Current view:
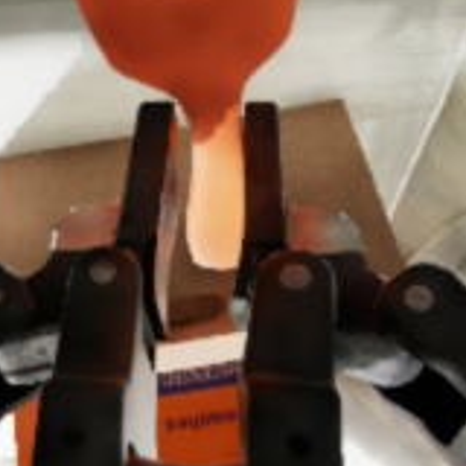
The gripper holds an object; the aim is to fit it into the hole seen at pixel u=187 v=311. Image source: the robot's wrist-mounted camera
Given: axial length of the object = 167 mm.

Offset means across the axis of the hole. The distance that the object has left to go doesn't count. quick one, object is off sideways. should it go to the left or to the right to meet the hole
to the left
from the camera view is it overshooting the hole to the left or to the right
to the right
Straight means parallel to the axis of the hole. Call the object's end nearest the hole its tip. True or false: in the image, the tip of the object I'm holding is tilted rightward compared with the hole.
True
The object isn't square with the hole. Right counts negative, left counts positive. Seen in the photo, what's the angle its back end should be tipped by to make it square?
-2°
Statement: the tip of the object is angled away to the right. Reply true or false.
true
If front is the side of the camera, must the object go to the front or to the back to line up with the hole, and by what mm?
To the front, 10.3 mm.
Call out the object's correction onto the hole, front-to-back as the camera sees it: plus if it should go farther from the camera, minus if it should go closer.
-10.3 mm
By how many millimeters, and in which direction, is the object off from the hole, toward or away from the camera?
10.3 mm away from the camera
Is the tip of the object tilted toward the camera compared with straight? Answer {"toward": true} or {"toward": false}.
{"toward": false}
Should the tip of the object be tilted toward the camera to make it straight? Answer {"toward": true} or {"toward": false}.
{"toward": true}
